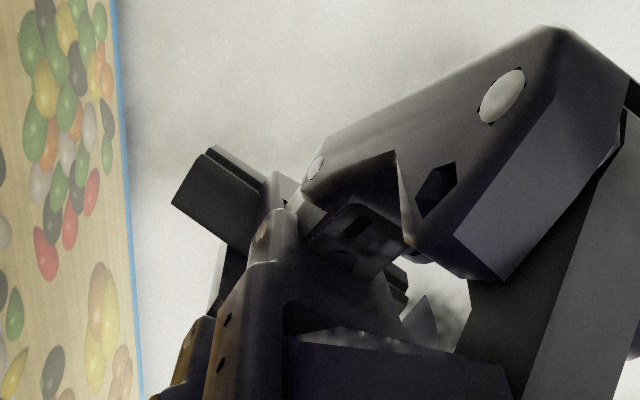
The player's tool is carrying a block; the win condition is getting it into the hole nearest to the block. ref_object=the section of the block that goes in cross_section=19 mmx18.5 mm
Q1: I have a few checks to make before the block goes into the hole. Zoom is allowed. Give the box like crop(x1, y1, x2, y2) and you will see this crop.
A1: crop(220, 40, 580, 400)
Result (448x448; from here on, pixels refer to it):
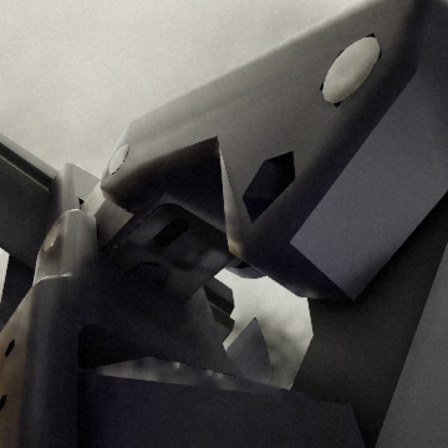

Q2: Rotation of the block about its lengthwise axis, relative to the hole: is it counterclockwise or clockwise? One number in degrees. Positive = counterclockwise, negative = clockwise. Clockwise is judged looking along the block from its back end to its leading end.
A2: -1

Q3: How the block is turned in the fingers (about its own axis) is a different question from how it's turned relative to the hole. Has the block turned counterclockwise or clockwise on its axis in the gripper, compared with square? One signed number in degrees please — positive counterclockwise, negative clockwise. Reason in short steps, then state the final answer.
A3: Across its leading end, its midline runs from [188, 365] to [237, 307]
Square in the fingers, that would run from [188, 366] to [237, 306]
So it's rolled about 2° clockwise
So: -2

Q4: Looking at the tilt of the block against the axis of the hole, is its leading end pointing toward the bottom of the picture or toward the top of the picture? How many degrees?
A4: down, 3 deg

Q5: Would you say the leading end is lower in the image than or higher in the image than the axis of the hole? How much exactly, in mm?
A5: higher, 5.4 mm

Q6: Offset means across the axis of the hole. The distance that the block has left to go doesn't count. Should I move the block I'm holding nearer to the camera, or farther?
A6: I should move it nearer.

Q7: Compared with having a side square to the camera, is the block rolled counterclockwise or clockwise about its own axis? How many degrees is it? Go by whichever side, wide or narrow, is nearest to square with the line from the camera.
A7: clockwise, 24 deg

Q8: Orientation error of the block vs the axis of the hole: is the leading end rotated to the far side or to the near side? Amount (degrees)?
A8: near side, 7 deg
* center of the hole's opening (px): [233, 378]
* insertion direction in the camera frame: [0.83, 0.52, 0.20]
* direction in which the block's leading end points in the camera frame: [0.82, 0.56, 0.07]
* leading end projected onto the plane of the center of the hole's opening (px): [226, 345]
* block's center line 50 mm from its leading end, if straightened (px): [25, 224]
